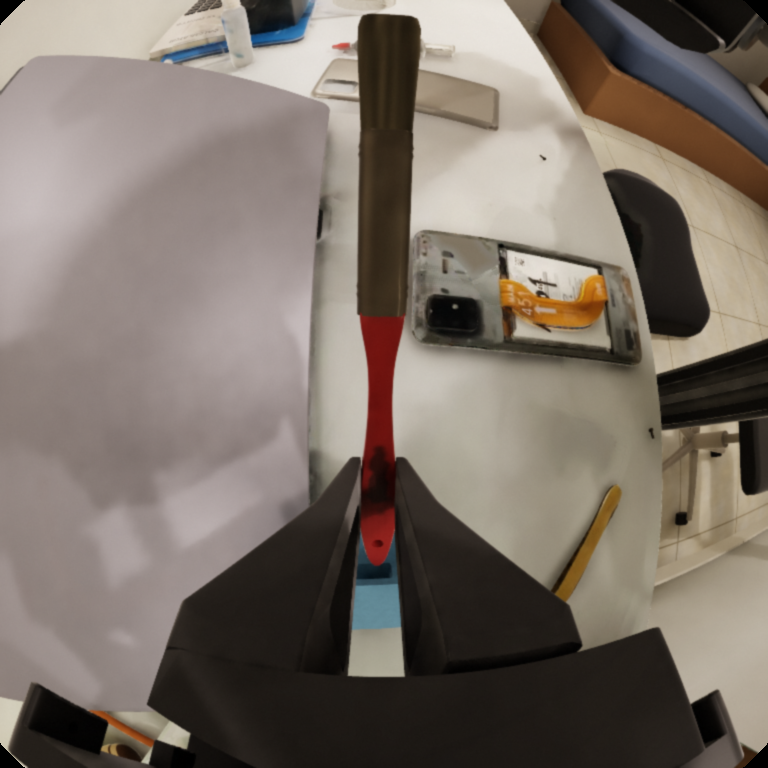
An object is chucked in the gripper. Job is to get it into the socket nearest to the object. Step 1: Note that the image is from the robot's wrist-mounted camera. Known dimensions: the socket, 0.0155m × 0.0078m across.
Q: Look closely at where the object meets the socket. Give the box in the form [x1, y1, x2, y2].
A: [300, 480, 430, 610]
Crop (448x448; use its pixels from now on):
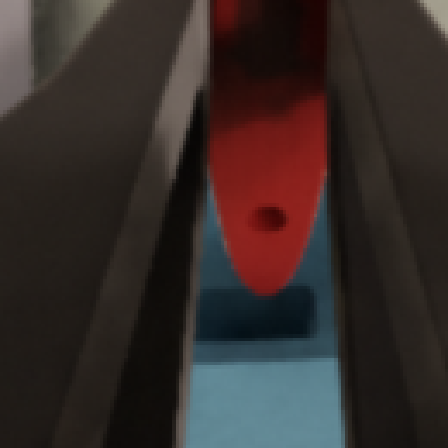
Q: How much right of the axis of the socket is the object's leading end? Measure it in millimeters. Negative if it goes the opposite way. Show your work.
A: Leading end at [264, 281], socket at [248, 313]
Gap along the axis ≈ 2.3 mm
Pushed straight in, it lands at [263, 293]
Its miss has a component of 14.3 px right
Scale that way ≈ 8.81 px/mm
Offset = 14.3 / 8.81 = 1.6 mm
Final answer: 1.6
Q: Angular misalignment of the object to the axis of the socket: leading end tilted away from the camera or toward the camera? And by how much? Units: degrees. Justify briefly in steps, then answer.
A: If it were straight, the object would be seen about 38° from end-on
It's seen about 37° from end-on
Its back end leans 38 - 37 = 1° toward the camera, so its leading end points away from the camera
Final answer: Away, 1°
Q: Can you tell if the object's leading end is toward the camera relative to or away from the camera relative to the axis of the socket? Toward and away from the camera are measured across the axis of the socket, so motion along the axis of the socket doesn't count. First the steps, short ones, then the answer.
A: Leading end at [264, 281], socket at [248, 313]
Gap along the axis ≈ 2.3 mm
Pushed straight in, it lands at [263, 293]
Its miss has a component of 21.1 px away from the camera
Scale that way ≈ 6.74 px/mm
Offset = 21.1 / 6.74 = 3.1 mm
Final answer: Away
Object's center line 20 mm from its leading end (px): [266, 168]
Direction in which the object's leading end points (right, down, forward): [-0.02, 0.90, 0.43]
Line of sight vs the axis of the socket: 36°
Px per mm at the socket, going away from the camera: 6.8
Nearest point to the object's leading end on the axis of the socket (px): [249, 301]
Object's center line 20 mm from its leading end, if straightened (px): [271, 165]
